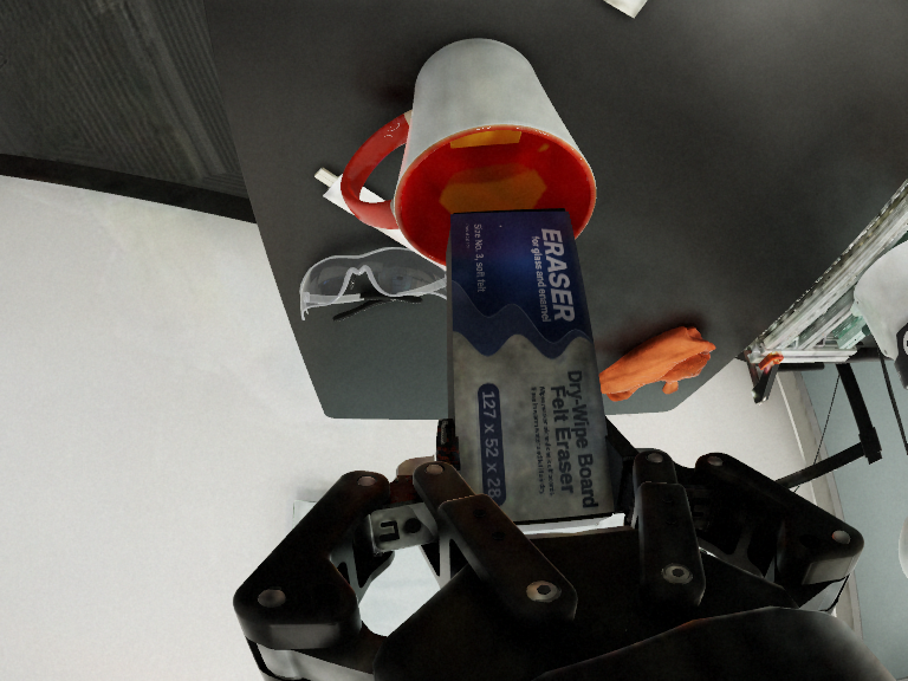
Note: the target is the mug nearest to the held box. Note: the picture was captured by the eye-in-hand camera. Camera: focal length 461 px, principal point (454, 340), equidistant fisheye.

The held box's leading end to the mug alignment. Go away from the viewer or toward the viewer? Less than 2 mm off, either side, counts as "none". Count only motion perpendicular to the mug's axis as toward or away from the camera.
Toward

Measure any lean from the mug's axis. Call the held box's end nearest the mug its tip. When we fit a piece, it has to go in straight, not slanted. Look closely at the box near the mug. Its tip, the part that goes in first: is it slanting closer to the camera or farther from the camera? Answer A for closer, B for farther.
A

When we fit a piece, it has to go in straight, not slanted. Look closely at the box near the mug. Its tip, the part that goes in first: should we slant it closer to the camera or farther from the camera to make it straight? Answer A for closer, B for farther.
B
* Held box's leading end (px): (503, 230)
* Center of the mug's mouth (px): (496, 210)
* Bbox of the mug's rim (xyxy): [399, 131, 590, 270]
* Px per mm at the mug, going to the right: 2.3
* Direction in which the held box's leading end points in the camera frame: [-0.05, -0.88, 0.48]
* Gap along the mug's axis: 2 mm
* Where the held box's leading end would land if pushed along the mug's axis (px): (503, 228)
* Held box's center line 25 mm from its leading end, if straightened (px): (510, 273)
